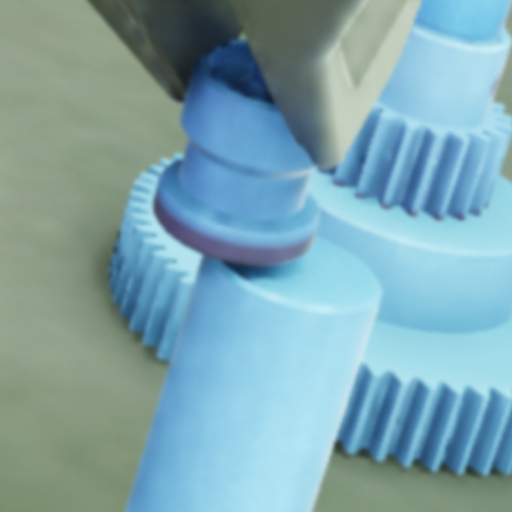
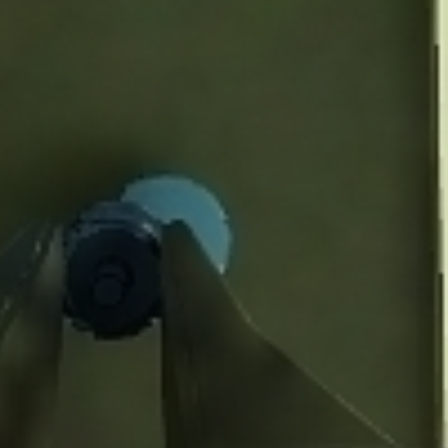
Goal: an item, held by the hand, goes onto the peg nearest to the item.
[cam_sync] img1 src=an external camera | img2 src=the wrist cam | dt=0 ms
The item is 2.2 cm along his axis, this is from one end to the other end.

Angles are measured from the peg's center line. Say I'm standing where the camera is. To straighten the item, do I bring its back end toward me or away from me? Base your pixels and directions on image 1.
Away
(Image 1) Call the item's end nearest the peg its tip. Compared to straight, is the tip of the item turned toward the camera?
No
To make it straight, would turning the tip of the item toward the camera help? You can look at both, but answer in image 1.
Yes
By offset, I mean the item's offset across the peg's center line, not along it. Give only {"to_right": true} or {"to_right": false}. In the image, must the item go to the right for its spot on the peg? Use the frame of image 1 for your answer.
{"to_right": true}
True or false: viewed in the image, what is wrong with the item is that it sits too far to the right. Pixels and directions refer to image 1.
False
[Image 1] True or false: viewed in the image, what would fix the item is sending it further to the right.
True
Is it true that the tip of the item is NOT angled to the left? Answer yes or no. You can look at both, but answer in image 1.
yes
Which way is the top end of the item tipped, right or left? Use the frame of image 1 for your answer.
It's tipped left.
